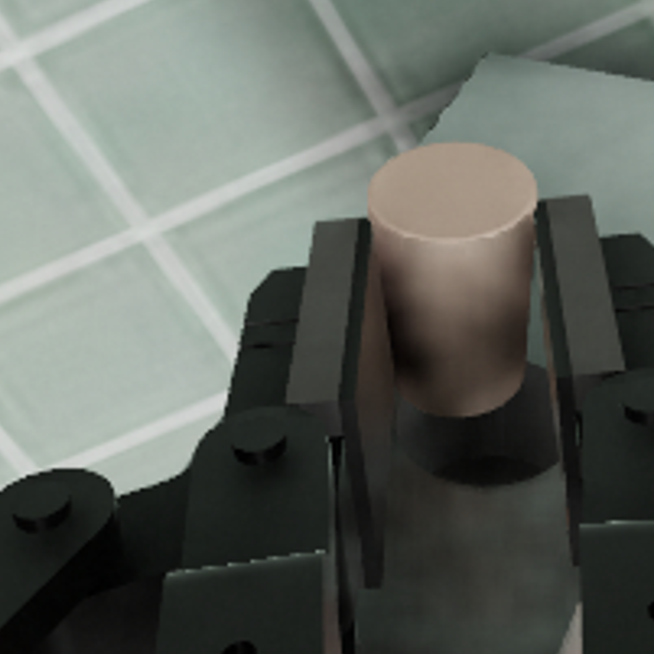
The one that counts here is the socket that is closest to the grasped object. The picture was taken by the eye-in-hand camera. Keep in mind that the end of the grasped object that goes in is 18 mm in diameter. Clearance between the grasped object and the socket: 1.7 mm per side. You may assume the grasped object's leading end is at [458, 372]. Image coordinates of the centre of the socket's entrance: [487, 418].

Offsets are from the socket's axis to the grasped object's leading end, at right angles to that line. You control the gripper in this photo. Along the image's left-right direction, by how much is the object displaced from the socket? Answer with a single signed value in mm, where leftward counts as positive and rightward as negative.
+3.3 mm
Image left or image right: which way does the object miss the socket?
Image left
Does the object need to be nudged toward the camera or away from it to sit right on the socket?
Toward it
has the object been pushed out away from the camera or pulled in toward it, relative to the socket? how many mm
pushed out away from the camera, 7.0 mm
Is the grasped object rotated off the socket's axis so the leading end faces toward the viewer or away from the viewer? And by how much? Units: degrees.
away, 1°
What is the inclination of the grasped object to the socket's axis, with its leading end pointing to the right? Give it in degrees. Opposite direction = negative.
0
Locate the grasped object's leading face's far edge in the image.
[458, 326]
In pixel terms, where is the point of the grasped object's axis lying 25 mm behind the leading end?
[452, 202]
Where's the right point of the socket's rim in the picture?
[580, 414]
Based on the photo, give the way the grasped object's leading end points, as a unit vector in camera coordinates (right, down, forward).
[0.01, 0.89, 0.46]
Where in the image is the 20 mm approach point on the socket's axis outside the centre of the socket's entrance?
[484, 280]
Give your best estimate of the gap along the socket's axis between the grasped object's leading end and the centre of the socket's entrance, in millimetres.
0.9 mm
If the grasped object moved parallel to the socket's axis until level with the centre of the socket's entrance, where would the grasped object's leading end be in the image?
[459, 378]
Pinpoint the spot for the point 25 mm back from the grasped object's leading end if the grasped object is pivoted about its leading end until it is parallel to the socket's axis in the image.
[453, 200]
